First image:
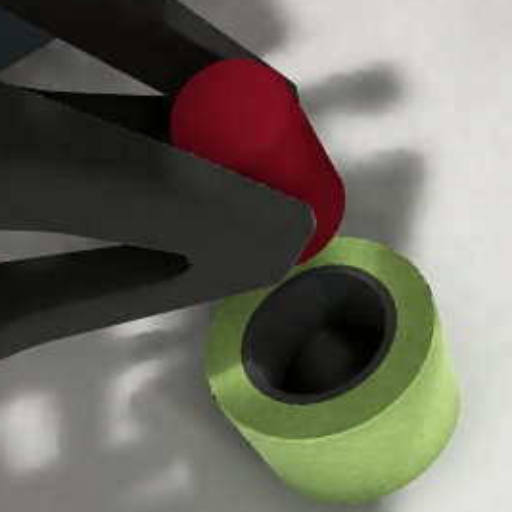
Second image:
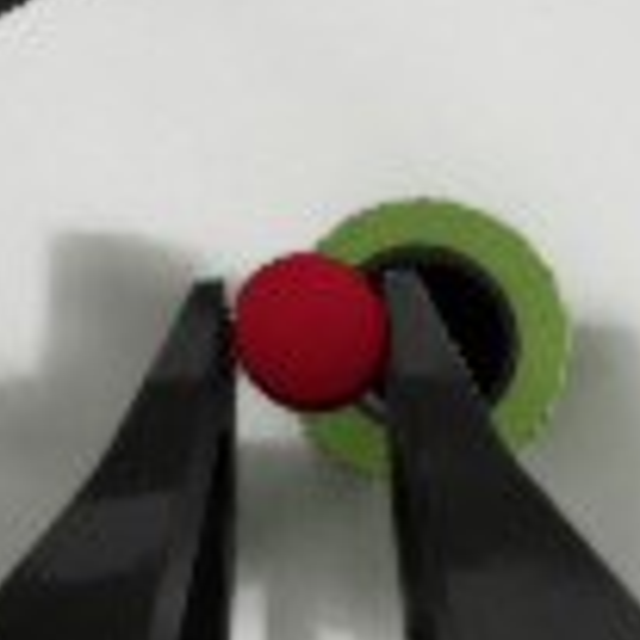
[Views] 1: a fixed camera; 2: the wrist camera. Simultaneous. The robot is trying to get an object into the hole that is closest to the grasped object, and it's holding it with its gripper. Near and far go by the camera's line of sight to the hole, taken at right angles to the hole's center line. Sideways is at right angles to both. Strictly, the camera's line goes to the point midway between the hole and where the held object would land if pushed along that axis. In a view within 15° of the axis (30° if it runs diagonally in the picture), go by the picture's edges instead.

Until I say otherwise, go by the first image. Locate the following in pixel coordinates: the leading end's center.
(286,212)
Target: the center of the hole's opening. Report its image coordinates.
(316,330)
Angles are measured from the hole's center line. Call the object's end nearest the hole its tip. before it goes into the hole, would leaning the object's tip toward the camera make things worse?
no
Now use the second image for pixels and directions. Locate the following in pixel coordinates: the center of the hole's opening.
(418,342)
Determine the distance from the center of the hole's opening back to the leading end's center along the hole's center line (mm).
14.3
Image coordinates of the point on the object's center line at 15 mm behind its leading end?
(319,334)
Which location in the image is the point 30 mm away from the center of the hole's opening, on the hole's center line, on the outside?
(390,334)
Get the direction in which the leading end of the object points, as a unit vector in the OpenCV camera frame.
[-0.02, -0.04, 1.00]
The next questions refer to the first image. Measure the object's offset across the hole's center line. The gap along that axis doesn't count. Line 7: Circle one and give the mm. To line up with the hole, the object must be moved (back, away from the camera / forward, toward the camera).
Forward, toward the camera, 10.4 mm
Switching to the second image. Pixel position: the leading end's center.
(309,337)
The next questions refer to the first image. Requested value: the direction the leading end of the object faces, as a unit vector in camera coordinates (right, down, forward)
[0.25, 0.28, 0.93]
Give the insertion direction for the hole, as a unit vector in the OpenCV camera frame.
[0.25, 0.50, 0.83]
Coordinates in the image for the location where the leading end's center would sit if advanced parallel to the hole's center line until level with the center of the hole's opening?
(315,272)
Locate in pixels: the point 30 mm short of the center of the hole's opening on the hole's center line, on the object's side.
(243,195)
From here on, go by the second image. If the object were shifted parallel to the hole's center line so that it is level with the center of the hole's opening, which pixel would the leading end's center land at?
(329,340)
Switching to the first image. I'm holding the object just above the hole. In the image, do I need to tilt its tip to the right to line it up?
No
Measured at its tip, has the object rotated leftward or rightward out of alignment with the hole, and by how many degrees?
Rightward, 6°
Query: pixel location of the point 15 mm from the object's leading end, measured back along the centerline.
(248,158)
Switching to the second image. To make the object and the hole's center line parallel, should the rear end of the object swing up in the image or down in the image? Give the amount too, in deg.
1 degree up
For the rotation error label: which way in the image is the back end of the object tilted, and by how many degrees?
Right, 14°
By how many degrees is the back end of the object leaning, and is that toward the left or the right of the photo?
14°, toward the right.
